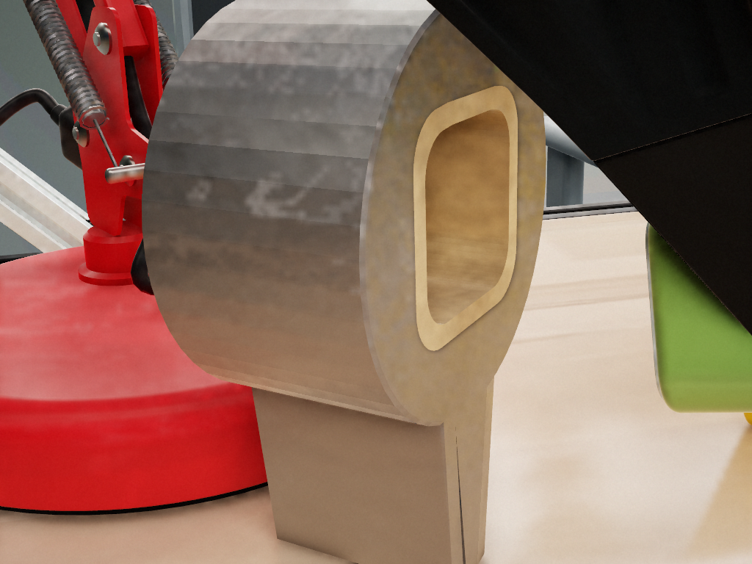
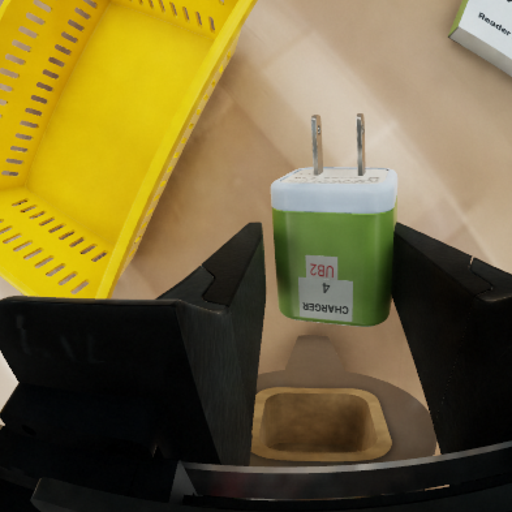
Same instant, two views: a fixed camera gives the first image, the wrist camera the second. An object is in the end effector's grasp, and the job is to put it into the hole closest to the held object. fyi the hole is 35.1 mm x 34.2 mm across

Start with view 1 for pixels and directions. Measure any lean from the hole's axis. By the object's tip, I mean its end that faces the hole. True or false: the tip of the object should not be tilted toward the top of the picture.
False
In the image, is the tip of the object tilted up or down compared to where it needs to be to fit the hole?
down
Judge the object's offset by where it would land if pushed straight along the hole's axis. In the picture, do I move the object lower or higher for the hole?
Move it higher in the picture.
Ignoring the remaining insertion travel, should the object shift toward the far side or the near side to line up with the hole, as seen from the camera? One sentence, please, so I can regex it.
It should shift toward the far side.
